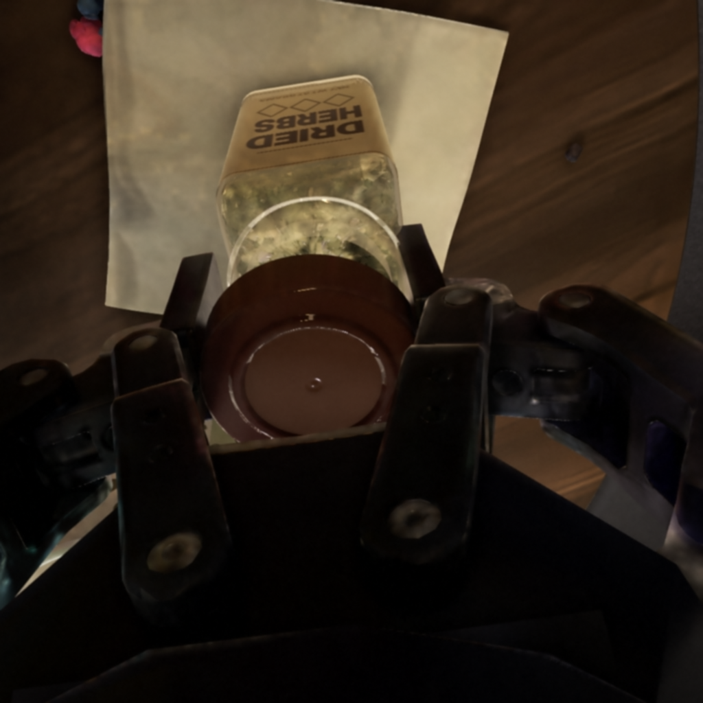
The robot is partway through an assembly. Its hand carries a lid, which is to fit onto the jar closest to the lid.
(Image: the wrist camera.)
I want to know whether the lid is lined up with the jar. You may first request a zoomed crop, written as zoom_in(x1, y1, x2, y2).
zoom_in(100, 180, 420, 500)
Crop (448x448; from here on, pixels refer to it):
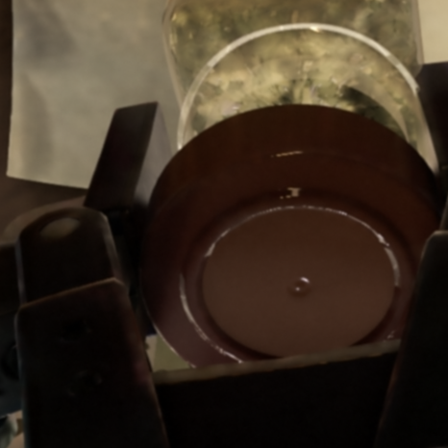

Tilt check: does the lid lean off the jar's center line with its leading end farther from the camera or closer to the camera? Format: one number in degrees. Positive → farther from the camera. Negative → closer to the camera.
-2.3

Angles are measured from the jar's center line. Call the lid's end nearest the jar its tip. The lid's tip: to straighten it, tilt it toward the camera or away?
Away, by 2.3°.

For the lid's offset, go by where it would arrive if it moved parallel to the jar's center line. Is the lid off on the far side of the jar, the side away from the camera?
Yes

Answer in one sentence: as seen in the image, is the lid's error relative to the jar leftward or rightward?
Its error is leftward.
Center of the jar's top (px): (306, 175)
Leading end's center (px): (298, 235)
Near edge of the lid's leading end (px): (294, 102)
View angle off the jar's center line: 30.4°
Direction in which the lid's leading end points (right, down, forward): [-0.06, -0.59, 0.80]
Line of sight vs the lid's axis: 36.0°
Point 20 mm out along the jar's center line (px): (308, 252)

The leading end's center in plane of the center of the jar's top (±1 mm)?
No
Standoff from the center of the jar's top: 0.0050 m
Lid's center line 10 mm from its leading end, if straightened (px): (298, 274)
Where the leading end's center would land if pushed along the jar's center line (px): (297, 217)
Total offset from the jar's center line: 0.0074 m
